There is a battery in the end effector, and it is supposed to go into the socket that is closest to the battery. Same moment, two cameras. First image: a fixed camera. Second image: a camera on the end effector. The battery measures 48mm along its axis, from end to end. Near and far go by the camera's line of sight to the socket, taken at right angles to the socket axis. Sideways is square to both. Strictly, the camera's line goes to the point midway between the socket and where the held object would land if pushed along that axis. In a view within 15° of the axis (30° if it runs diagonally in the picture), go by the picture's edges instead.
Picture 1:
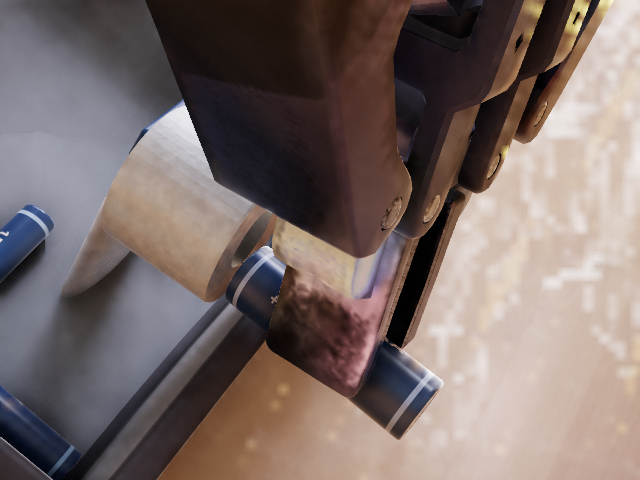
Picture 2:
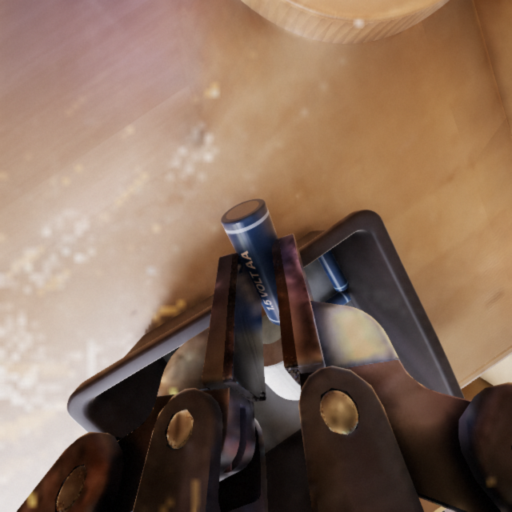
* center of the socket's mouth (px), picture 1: (251, 239)
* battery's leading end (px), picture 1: (243, 270)
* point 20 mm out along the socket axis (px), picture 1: (326, 289)
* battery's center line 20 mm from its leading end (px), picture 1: (314, 326)
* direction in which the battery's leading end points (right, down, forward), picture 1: [-0.76, -0.58, 0.29]
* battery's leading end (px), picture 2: (285, 312)
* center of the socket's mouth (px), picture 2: (270, 326)
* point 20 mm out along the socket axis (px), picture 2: (247, 295)
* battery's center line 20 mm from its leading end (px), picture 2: (270, 277)
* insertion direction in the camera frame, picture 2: [0.48, 0.74, 0.46]
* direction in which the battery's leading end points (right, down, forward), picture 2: [0.34, 0.77, 0.53]
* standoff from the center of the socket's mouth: 3.4 mm
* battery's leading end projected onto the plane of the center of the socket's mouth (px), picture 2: (288, 317)
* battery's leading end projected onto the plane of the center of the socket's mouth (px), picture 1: (230, 261)
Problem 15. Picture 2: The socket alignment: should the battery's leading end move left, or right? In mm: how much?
left, 8.3 mm
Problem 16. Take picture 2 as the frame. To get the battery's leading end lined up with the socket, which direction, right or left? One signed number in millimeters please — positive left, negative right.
8.3
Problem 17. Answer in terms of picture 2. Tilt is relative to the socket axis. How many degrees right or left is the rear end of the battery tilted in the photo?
7.0° right.
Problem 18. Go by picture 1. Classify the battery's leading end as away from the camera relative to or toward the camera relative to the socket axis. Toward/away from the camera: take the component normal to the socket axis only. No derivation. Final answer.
toward
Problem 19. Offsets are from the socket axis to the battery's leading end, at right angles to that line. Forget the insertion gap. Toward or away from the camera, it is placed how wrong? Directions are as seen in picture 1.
Too much toward the camera
